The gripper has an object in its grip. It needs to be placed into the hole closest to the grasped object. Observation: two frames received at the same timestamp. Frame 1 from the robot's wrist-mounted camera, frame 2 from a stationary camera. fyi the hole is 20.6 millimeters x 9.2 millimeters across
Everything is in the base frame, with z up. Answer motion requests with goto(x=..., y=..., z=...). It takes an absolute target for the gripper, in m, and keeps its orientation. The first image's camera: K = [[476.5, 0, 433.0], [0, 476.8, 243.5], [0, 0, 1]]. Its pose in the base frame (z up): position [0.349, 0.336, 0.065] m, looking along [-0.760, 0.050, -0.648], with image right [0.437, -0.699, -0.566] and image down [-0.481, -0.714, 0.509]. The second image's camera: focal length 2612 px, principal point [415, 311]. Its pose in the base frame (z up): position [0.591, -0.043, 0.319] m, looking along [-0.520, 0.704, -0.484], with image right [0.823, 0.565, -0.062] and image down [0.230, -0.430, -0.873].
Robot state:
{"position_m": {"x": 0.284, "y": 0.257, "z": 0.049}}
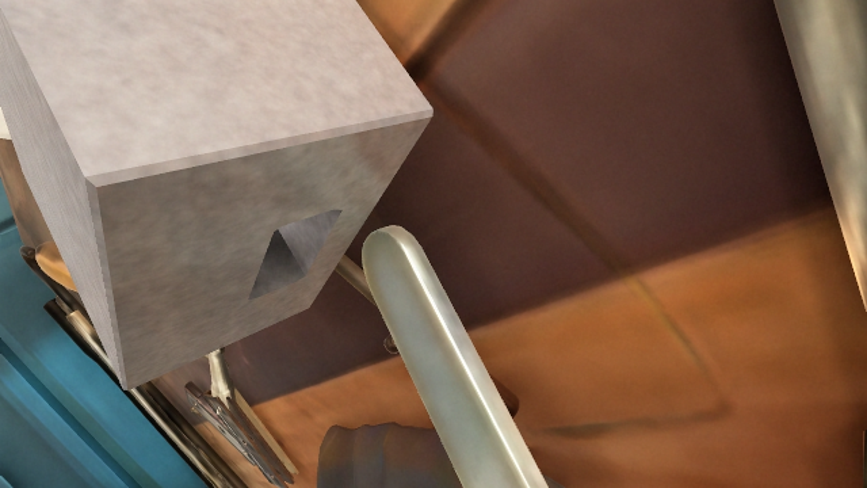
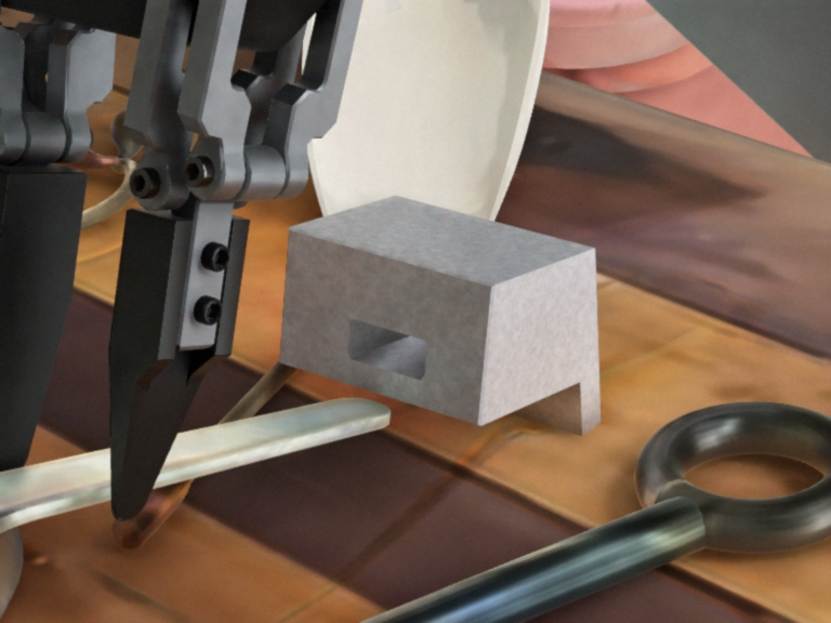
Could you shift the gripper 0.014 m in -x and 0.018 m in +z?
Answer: goto(x=0.270, y=0.257, z=0.067)
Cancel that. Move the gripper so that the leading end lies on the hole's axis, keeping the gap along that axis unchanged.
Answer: goto(x=0.285, y=0.260, z=0.062)
